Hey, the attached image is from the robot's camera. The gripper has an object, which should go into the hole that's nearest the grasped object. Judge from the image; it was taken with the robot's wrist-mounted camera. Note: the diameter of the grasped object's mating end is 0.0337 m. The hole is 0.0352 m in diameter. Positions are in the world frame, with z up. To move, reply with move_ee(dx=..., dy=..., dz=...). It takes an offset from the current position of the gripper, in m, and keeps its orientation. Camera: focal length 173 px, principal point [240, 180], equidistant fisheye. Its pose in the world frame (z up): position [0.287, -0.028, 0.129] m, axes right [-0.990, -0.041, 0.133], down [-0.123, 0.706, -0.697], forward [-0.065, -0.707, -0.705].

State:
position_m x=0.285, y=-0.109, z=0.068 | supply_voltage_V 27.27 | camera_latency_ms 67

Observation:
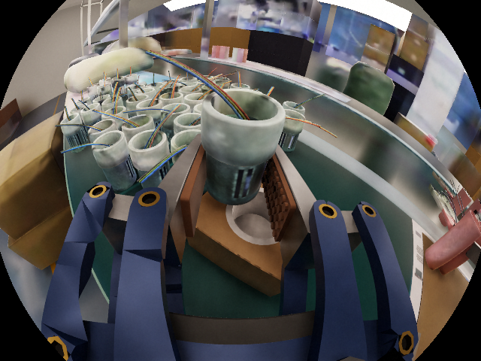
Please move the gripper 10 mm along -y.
move_ee(dx=0.000, dy=-0.010, dz=0.000)
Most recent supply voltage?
27.27 V
